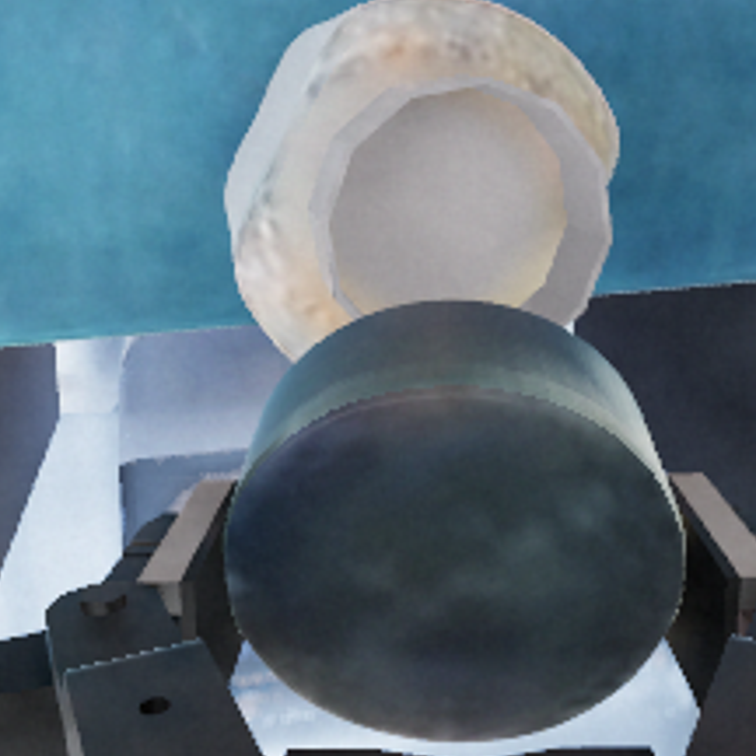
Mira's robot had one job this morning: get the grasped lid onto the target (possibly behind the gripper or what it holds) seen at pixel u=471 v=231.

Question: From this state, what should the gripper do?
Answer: Swing the grasped lid's tail end 12 deg to the right and 12 deg toward the top of the picture, pivoting on its leading end. Shift the grasped lid 12.7 mm to the right and 32.1 mm toward the top of the picture. Then push it straight on.
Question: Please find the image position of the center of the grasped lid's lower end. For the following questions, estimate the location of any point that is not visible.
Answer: (450, 477)
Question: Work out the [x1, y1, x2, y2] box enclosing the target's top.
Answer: [323, 78, 610, 374]
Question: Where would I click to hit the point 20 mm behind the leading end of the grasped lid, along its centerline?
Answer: (453, 563)
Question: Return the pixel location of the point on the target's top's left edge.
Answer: (321, 236)
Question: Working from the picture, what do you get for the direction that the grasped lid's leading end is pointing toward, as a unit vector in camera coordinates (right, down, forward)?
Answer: [0.02, -0.45, 0.89]
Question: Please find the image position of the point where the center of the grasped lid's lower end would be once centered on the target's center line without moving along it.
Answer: (535, 269)
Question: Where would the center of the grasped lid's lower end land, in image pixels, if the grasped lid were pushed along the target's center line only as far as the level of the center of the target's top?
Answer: (403, 402)
